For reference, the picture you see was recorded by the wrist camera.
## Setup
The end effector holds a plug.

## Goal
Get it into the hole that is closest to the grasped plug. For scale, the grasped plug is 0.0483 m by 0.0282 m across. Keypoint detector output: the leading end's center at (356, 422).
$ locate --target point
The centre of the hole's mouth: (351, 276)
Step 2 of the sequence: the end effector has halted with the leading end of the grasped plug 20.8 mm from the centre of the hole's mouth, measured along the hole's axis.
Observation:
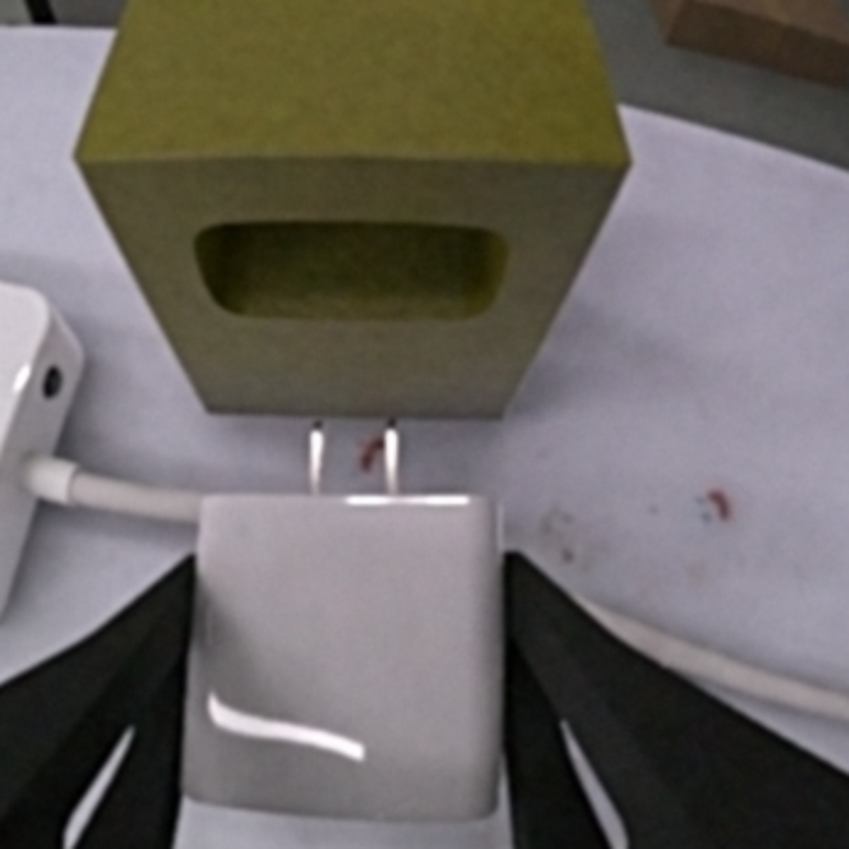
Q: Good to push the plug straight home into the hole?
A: Not yet. Twist the plug 8 deg clockwise, as seen from its tail end. Move the plug 2 mm left and 14 mm towards the camera. Then push it straight in.
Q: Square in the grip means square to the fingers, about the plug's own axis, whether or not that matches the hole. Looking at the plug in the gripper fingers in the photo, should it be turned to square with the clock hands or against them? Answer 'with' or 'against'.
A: with
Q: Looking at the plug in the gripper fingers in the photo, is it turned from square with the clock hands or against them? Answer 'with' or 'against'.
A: against
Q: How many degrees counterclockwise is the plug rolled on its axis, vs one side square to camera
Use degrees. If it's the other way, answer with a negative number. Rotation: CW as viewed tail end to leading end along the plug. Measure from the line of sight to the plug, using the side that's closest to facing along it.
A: 9
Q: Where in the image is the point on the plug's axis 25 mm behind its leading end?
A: (352, 565)
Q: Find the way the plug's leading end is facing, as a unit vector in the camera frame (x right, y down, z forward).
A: [0.03, -0.90, 0.44]
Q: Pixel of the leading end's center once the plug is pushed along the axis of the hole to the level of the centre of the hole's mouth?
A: (359, 316)
